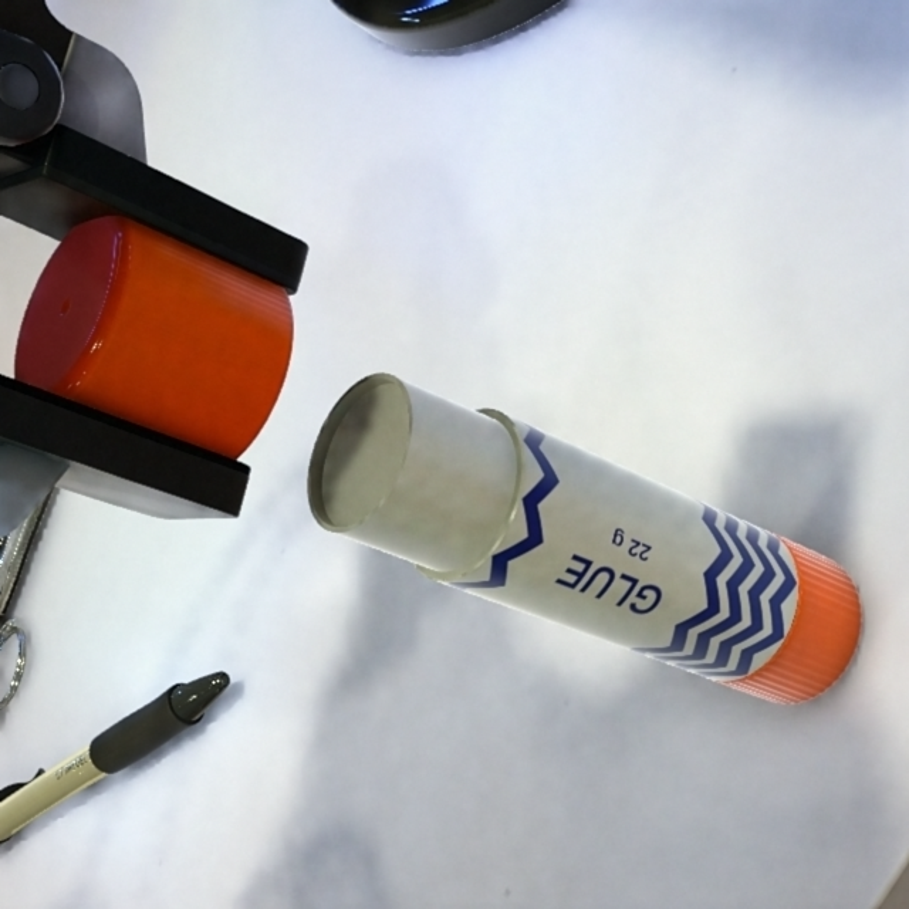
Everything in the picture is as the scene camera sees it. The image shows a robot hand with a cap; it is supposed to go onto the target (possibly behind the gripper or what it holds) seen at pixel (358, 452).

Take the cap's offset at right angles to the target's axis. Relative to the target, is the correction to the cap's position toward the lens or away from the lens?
Away from the lens

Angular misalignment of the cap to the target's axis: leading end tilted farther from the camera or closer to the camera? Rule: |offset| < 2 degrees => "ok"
ok

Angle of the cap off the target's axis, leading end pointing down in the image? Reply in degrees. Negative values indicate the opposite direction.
0.0

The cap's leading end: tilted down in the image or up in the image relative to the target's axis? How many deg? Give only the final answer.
0.0 degrees

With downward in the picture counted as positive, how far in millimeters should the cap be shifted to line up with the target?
+3 mm

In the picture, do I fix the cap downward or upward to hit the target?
Fix it downward in the picture.
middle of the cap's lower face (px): (233, 377)
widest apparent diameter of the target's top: 167 px
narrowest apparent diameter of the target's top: 90 px
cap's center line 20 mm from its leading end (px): (97, 321)
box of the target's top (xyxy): [307, 372, 412, 533]
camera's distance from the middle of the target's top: 23.3 cm
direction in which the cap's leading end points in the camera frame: [0.75, 0.32, 0.58]
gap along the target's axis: 0.024 m
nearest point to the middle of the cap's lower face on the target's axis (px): (213, 393)
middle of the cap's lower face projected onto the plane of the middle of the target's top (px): (378, 437)
